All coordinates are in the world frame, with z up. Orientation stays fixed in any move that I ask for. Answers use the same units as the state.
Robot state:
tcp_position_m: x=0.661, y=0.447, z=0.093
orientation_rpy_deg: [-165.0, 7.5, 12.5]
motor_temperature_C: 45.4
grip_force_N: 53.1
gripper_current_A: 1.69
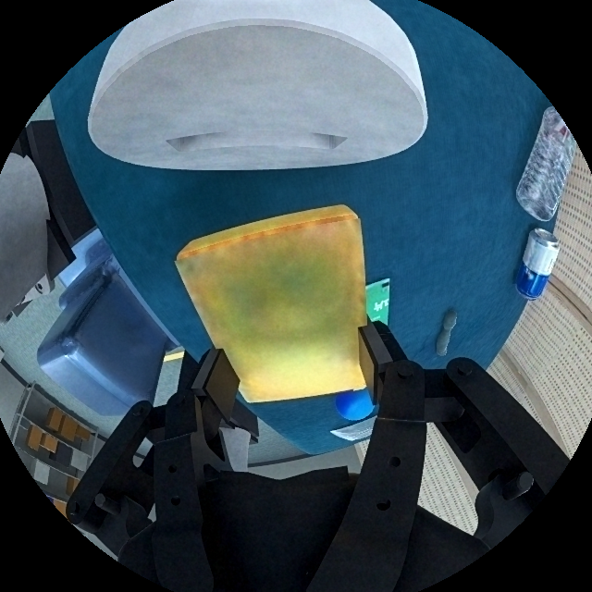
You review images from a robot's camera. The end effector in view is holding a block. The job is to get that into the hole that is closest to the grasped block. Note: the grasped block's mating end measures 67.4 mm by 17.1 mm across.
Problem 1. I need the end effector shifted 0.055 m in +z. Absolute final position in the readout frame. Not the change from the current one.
x=0.661, y=0.447, z=0.148
